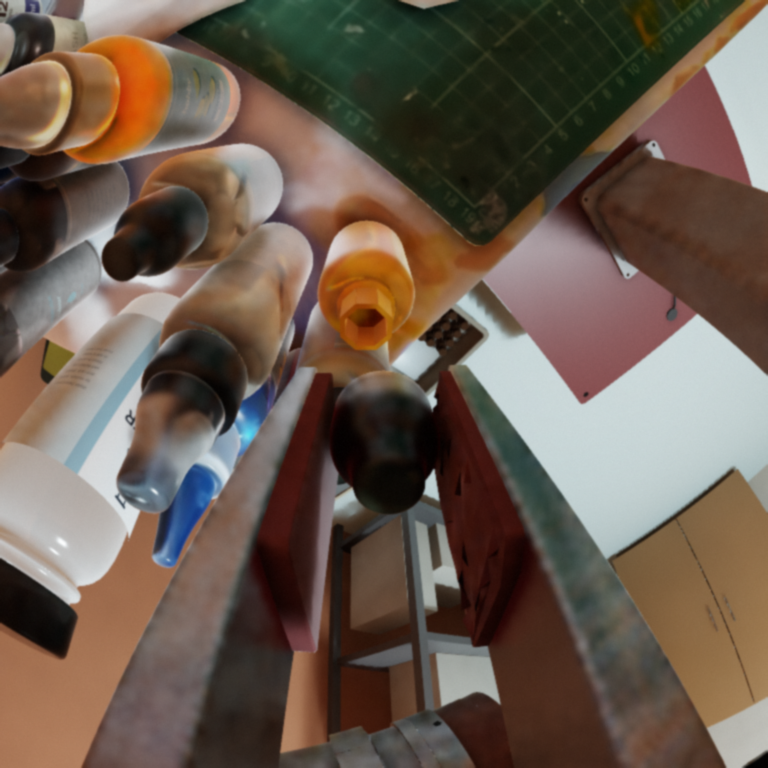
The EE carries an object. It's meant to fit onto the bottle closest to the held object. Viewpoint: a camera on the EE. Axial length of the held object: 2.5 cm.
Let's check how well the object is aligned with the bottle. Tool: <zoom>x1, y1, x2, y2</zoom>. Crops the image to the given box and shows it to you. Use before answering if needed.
<zoom>220, 260, 590, 630</zoom>
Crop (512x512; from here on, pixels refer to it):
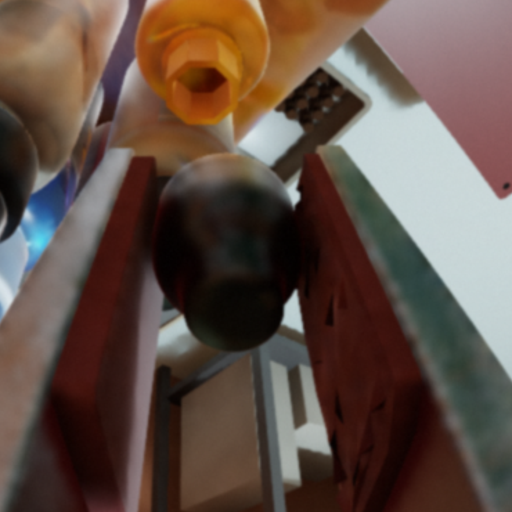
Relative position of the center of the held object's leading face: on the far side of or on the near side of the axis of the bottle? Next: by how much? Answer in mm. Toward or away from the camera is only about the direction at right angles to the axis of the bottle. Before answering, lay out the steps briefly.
Leading end at (225, 217), bottle at (202, 93)
Gap along the axis ≈ 34.5 mm
Pushed straight on, it lands at (218, 99)
Its miss has a component of 6.4 px to the far side
Scale that way ≈ 4.51 px/mm
Offset = 6.4 / 4.51 = 1.4 mm
=> 1.4 mm to the far side
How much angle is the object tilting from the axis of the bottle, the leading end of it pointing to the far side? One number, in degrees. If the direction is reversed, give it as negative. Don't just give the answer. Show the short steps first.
If it were straight, the object would be seen about 41° from end-on
It's seen about 24° from end-on
Its tail end leans 41 - 24 = 17° to the near side, so its leading end points to the far side
=> 17
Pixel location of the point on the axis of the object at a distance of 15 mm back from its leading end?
(228, 268)
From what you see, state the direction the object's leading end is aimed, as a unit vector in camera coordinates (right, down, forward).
[-0.03, -0.32, 0.95]
